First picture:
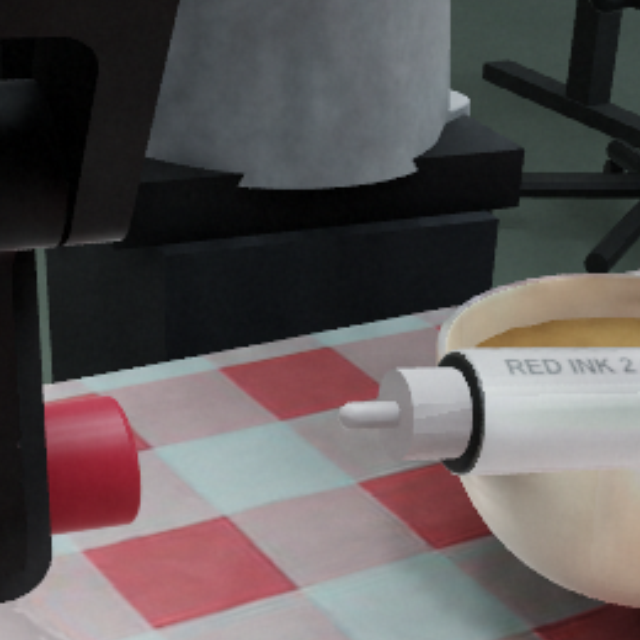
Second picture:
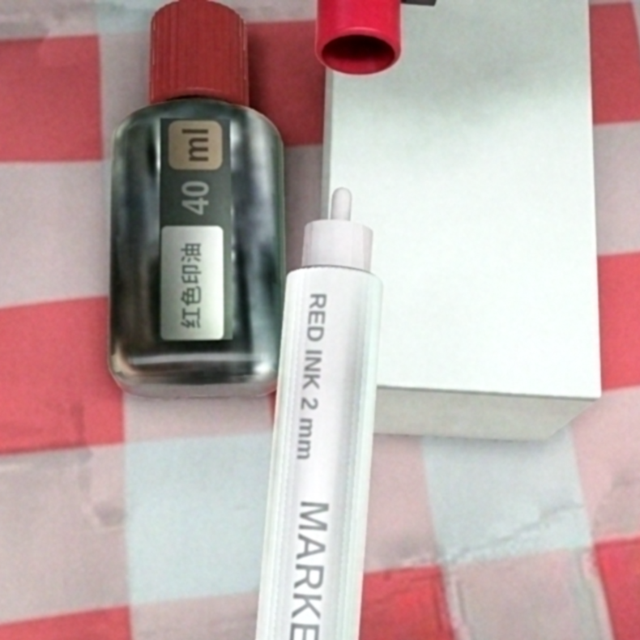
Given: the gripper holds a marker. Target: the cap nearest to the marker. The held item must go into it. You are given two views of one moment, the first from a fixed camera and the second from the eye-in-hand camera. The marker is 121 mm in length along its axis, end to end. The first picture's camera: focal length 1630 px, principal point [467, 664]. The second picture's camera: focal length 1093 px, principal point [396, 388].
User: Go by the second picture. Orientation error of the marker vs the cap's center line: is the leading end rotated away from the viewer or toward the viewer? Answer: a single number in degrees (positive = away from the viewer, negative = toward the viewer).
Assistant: -4.7

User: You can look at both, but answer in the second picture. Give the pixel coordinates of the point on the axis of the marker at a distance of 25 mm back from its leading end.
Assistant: [330, 346]

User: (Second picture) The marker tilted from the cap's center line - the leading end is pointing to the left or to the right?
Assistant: Right

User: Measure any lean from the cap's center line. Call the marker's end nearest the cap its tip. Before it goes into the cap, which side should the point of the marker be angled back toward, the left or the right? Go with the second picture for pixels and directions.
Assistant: It should be angled back toward the left.

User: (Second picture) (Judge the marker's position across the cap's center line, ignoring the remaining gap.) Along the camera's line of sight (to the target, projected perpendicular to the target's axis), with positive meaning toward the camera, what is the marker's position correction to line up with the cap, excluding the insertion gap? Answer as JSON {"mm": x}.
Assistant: {"mm": -2.9}

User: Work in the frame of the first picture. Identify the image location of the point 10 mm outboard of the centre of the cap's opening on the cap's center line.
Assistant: [209, 447]

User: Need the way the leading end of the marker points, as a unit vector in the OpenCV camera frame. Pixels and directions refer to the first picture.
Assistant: [-0.90, 0.09, -0.43]

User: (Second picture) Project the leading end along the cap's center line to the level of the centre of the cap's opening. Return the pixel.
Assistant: [344, 44]

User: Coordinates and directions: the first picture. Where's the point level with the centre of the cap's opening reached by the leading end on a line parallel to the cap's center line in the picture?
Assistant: [128, 446]

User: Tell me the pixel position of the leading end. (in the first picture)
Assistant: [339, 416]

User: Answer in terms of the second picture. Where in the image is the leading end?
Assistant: [342, 187]

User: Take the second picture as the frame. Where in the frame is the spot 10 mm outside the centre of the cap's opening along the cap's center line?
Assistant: [357, 111]

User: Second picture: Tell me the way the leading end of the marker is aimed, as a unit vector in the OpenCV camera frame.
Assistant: [0.07, -0.99, 0.16]

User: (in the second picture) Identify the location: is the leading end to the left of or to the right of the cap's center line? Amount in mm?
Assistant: Left, 2.2 mm

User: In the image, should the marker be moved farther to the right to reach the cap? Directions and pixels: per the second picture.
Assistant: Yes

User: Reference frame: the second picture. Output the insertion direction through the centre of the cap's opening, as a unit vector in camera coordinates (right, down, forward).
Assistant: [0.00, -0.97, 0.23]

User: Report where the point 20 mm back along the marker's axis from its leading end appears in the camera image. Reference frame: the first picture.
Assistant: [496, 412]

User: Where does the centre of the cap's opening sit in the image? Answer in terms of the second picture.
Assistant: [358, 54]

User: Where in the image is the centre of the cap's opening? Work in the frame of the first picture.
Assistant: [122, 459]

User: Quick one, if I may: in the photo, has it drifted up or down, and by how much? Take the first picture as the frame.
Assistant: Up, 1.3 mm
